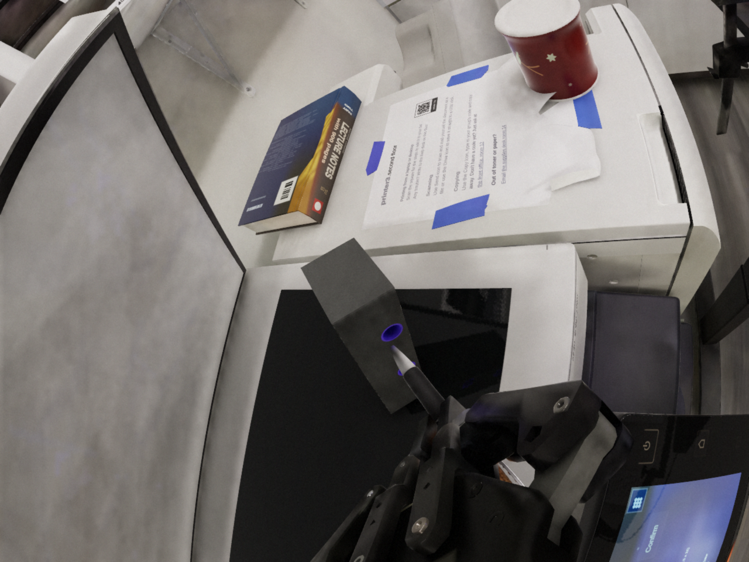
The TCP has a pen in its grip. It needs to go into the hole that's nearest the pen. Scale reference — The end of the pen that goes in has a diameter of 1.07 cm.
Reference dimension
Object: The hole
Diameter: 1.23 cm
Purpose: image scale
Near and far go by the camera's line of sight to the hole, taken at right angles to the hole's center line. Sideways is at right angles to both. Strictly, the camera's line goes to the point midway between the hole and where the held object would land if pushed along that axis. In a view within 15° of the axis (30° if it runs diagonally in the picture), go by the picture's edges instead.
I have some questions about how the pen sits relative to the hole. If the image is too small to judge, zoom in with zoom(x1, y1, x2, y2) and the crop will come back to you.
zoom(350, 300, 450, 400)
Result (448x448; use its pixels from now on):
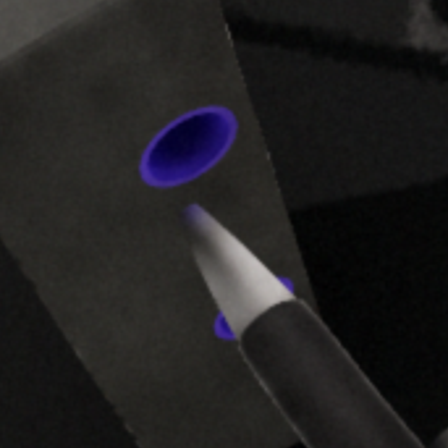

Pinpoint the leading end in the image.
(187, 212)

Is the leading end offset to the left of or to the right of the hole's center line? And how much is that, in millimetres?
5.0 mm left

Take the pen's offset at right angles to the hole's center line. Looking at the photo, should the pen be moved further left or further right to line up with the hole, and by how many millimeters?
Further right, 5.0 mm

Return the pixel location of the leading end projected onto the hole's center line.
(214, 182)

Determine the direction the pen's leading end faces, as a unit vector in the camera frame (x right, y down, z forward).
[-0.51, -0.63, 0.58]

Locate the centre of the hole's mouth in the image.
(189, 147)

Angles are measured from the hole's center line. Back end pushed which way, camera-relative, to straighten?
Toward the camera.

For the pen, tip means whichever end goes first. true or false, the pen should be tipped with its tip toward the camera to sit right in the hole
false

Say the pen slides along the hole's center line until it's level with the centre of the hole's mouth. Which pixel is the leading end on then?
(163, 177)

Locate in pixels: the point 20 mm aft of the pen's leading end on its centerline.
(274, 329)

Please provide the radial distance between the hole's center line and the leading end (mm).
5.6
